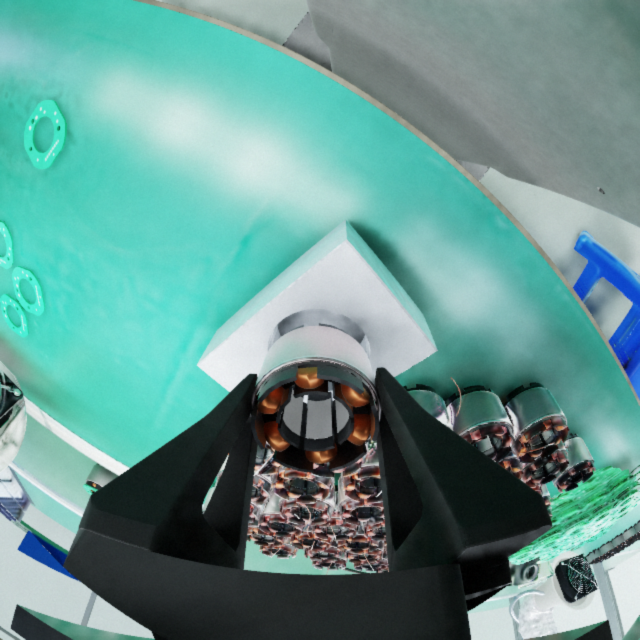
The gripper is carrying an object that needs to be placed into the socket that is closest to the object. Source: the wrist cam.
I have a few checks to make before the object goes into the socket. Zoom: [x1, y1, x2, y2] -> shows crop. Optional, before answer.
[230, 210, 480, 460]
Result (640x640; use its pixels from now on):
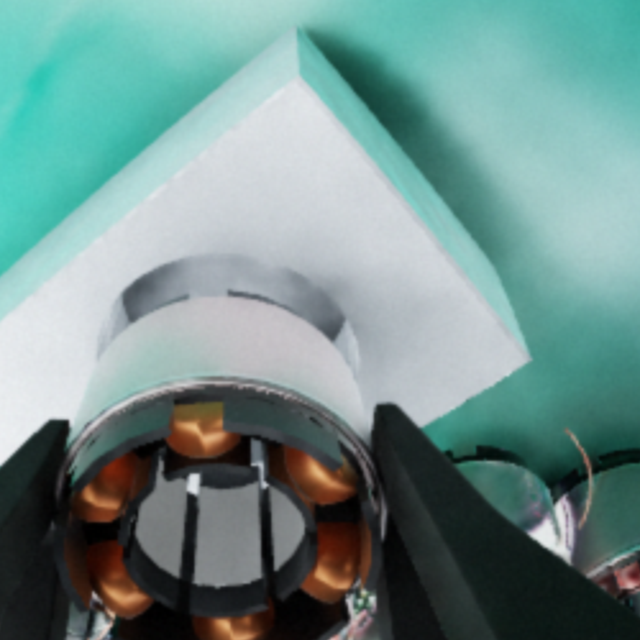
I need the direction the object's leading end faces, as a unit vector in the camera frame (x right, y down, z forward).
[0.01, -0.34, 0.94]
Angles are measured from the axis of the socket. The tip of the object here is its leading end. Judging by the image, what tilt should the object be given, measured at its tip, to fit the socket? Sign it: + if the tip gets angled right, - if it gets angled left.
2°
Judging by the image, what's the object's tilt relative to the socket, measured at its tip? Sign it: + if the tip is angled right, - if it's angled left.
-2°
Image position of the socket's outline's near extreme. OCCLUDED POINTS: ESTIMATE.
(239, 253)
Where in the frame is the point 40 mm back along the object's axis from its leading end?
(217, 557)
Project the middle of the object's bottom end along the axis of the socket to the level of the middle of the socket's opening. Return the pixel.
(226, 370)
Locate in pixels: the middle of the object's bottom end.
(222, 404)
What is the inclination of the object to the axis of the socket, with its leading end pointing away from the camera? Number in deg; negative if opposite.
11
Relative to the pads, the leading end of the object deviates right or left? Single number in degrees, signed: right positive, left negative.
0
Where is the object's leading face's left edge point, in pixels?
(101, 392)
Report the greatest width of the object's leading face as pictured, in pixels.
243 px
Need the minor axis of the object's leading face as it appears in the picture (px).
213 px
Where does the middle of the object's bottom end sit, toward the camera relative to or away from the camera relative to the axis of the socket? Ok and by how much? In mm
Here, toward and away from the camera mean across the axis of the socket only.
away, 0.2 mm
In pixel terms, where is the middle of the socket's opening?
(226, 369)
